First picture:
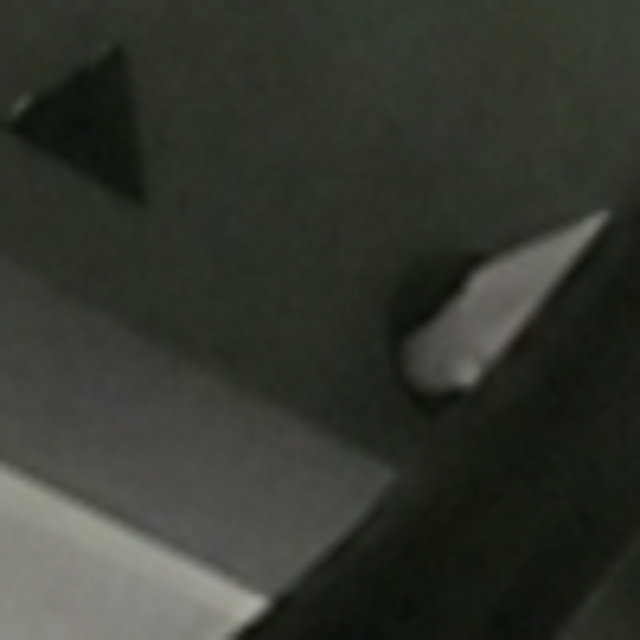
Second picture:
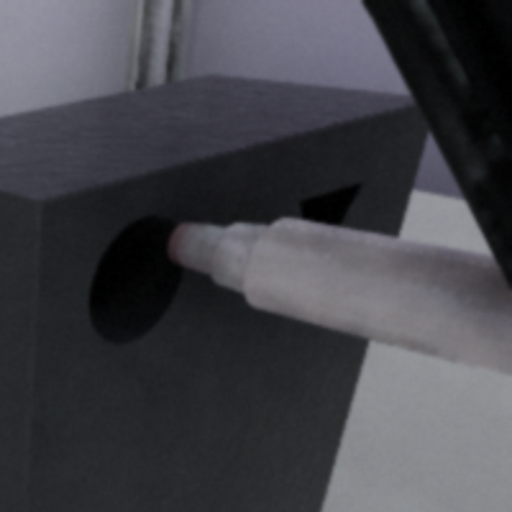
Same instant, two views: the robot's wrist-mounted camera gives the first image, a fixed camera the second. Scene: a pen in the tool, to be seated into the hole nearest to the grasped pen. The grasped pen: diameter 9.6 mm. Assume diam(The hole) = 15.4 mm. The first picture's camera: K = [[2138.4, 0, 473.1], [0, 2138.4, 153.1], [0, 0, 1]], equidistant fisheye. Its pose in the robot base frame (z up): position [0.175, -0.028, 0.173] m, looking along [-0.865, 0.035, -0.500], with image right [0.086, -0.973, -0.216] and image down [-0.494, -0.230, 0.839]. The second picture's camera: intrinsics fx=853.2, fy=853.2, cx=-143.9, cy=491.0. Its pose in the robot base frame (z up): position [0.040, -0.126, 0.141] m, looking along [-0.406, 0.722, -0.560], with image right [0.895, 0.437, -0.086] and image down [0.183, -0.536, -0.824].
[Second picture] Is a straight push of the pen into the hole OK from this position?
No. Swing the pen's rear end 3° down in the image and 2° closer to the camera, pivoting on its leading end. Shift the pen 5.6 mm down in the image. Then guide it straight in.
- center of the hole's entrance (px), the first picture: (467, 342)
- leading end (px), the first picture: (420, 365)
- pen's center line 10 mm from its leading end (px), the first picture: (494, 335)
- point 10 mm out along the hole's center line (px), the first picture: (547, 313)
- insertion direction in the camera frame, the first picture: [-0.60, 0.29, 0.74]
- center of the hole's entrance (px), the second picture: (137, 282)
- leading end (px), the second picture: (173, 241)
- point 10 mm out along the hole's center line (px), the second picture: (206, 305)
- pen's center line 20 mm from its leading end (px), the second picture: (338, 279)
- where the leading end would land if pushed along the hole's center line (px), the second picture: (167, 239)
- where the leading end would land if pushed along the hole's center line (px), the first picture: (412, 367)
